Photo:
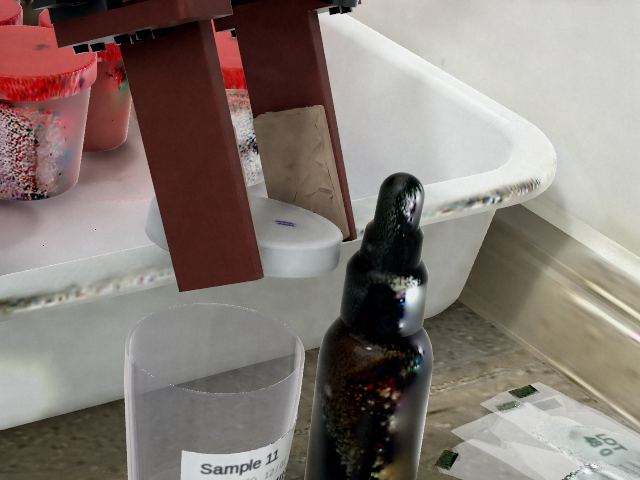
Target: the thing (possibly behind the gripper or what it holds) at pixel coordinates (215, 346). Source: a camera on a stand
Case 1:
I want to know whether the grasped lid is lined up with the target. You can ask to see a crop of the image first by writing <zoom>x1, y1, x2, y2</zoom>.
<zoom>20, 100, 400, 480</zoom>
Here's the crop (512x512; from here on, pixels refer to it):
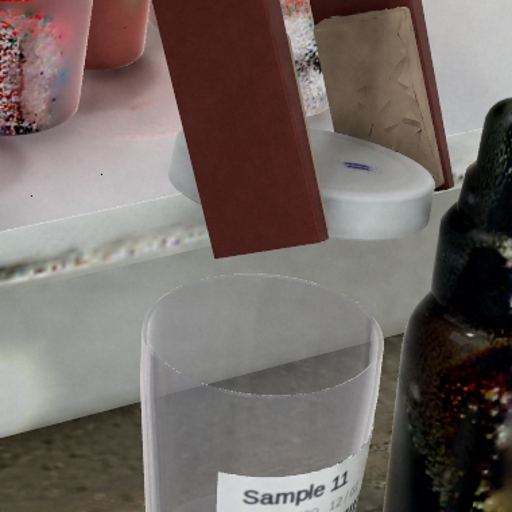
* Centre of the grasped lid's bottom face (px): (298, 197)
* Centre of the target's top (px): (263, 332)
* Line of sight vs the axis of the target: 59°
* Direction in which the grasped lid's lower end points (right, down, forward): [-0.19, 0.95, 0.25]
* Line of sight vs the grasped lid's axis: 75°
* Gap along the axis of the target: 26.7 mm
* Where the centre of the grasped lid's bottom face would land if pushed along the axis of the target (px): (288, 310)
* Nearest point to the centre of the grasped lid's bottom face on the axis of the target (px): (273, 217)

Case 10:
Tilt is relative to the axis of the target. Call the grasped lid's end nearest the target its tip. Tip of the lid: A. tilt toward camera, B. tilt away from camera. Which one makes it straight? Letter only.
B

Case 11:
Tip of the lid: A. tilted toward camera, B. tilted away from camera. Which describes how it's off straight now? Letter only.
A

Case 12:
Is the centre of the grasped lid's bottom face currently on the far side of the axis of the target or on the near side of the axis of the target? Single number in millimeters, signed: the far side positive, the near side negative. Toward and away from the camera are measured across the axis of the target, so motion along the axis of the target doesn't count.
9.9

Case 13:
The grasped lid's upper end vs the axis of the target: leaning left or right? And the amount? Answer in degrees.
Right, 6°

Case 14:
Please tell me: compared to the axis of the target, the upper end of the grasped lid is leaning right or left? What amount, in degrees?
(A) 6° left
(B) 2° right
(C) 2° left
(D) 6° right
D
